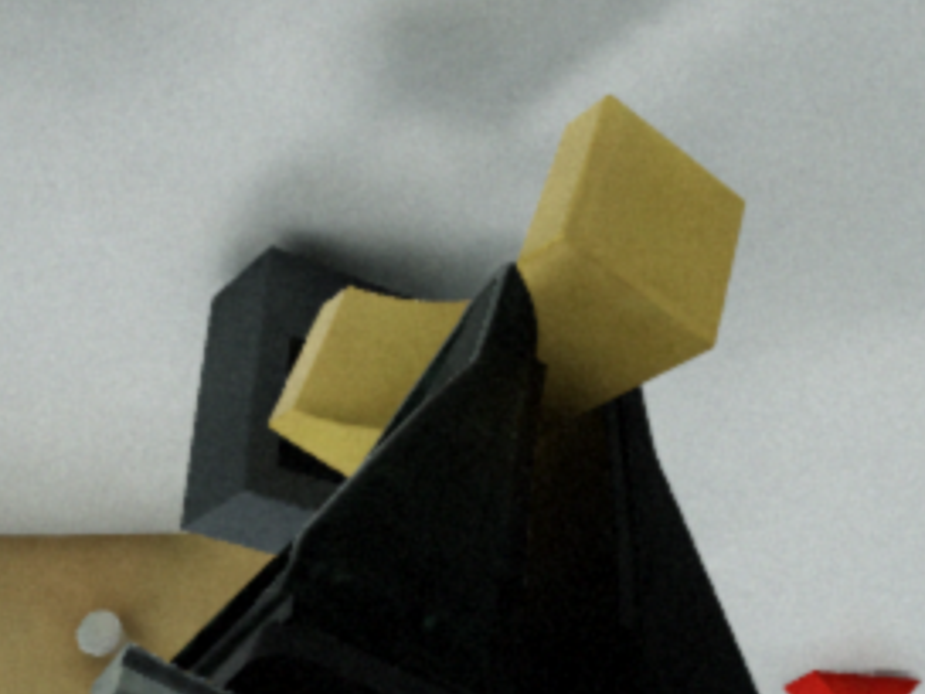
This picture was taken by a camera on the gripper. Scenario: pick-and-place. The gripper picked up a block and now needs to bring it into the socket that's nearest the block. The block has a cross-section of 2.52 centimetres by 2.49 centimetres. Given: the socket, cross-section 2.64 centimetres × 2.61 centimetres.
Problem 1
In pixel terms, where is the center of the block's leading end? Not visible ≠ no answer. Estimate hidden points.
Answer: (356, 404)
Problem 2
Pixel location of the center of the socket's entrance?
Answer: (345, 418)
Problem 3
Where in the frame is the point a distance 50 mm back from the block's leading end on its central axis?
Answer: (540, 292)
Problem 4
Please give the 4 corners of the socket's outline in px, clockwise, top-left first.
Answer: (290, 335), (409, 375), (401, 501), (276, 466)
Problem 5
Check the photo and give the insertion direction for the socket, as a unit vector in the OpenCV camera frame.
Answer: [-0.60, 0.47, 0.65]
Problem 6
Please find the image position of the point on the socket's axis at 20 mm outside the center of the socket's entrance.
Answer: (403, 382)
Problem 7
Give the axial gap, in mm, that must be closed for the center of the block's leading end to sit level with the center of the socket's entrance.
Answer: 25.8 mm
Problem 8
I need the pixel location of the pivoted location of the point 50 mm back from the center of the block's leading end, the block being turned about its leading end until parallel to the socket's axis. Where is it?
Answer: (543, 282)
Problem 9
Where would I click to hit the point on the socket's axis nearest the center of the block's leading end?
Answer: (422, 370)
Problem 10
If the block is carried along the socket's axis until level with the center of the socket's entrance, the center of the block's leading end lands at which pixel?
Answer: (282, 451)
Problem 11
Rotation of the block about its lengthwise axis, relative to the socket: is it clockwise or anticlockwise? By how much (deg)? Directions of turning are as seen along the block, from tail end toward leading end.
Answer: clockwise, 17°
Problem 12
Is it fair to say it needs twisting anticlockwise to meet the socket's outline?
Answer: Yes
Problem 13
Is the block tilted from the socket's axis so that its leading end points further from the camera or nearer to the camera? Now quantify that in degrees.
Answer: further, 2°
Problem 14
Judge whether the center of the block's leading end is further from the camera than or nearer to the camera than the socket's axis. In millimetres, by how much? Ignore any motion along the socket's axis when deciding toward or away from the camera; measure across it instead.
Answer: nearer, 15.8 mm
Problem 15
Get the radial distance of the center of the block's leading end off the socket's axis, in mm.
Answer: 15.9 mm
